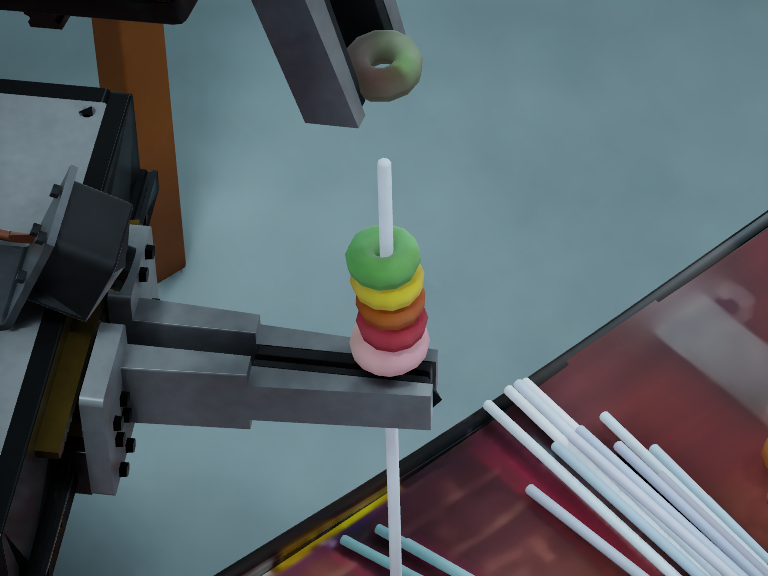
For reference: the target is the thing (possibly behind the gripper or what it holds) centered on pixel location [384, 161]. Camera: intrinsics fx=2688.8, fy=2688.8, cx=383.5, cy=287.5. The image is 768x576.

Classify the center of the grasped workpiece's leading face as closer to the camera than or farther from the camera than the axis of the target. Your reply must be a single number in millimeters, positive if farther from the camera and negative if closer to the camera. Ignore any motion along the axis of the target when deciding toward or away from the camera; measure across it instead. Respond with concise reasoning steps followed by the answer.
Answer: Lower end at [384, 77], target at [384, 161]
Gap along the axis ≈ 28.5 mm
Pushed straight on, it lands at [385, 169]
Its miss has a component of 7.6 px closer to the camera
Scale that way ≈ 3.0 px/mm
Offset = 7.6 / 3.0 = 2.5 mm
=> -2.5
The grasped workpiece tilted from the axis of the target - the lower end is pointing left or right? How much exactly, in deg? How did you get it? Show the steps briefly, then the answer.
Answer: Lower end at [384, 77]
10 mm back along its center line: [379, 46]
If it were straight, that would be at [383, 43]
The difference has a component of 3.9 px left
At about 4.53 px/mm, that's 3.9 / 4.53 = 0.9 mm
Its rear end leans asin(0.9 / 10) = 5° that way, so its lower end points right
=> right, 5°
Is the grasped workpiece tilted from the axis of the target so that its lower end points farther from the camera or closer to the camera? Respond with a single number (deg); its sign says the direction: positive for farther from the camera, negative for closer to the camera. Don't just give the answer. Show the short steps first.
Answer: If it were straight, the grasped workpiece would be seen about 48° from end-on
It's seen about 44° from end-on
Its rear end leans 48 - 44 = 4° closer to the camera, so its lower end points farther from the camera
=> +4
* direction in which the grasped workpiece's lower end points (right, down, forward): [0.10, 0.63, 0.77]
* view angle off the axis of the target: 46°
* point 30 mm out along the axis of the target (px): [382, 65]
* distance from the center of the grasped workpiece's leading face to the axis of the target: 2.6 mm
